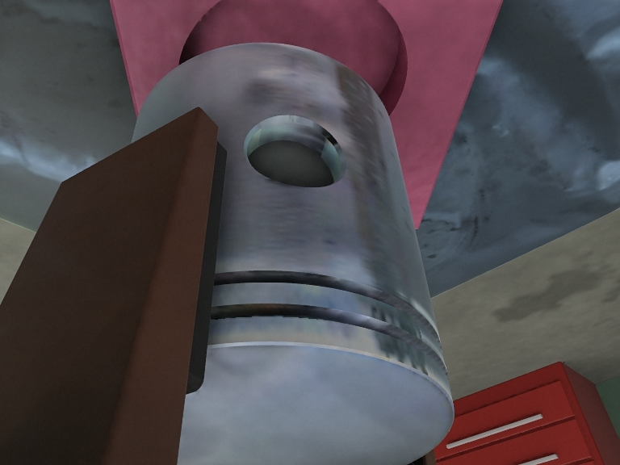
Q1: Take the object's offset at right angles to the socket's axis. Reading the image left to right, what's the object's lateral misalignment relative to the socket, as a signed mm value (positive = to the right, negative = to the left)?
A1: -8.9 mm
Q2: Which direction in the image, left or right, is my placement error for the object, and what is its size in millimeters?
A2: Left, 8.9 mm
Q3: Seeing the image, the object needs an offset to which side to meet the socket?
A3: The right
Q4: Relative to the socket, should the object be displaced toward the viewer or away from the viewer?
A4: Away from the viewer
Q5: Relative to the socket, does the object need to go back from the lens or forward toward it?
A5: Back from the lens, 1.4 mm.
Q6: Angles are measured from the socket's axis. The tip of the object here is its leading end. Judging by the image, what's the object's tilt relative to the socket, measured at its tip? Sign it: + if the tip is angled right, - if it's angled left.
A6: 4°
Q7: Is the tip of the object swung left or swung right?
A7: It's swung right.
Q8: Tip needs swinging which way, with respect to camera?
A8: Toward the camera.
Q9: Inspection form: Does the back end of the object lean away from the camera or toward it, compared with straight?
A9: The back end leans 4° toward the camera.
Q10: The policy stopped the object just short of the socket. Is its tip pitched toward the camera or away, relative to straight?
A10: Its tip is pitched away from the camera.
